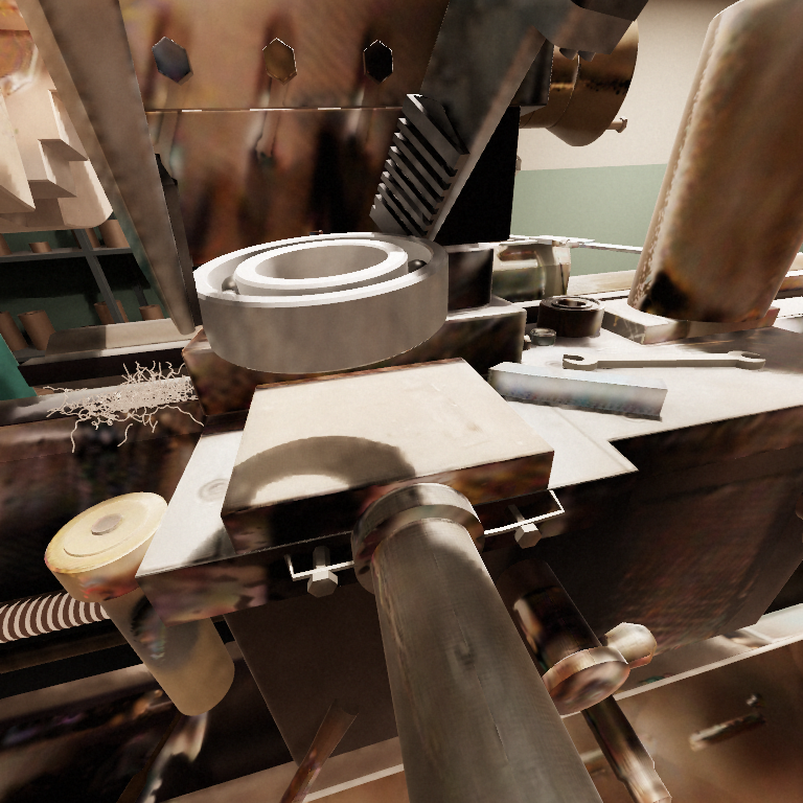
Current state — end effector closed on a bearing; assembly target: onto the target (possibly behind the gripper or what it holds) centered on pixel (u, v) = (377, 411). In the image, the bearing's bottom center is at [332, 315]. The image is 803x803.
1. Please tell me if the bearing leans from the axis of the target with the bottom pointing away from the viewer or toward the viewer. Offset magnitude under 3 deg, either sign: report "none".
away
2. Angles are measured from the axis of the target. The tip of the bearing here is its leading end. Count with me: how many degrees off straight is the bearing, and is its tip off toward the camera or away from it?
6 degrees, away from the camera.
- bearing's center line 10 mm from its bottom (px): [326, 283]
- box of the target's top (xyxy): [216, 356, 558, 516]
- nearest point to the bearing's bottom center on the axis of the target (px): [366, 291]
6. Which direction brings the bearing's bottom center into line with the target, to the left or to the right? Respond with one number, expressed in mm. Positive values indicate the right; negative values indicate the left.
12.4
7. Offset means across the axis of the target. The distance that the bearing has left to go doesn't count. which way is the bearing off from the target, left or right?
left
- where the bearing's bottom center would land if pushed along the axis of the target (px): [352, 456]
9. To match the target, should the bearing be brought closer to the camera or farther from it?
Farther
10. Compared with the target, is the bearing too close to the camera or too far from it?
Too close
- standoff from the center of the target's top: 53.9 mm
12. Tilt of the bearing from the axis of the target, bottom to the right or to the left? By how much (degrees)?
1 deg right
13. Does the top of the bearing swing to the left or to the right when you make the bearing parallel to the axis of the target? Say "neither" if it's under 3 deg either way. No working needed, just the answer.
neither
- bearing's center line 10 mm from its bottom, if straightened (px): [327, 282]
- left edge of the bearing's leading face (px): [214, 329]
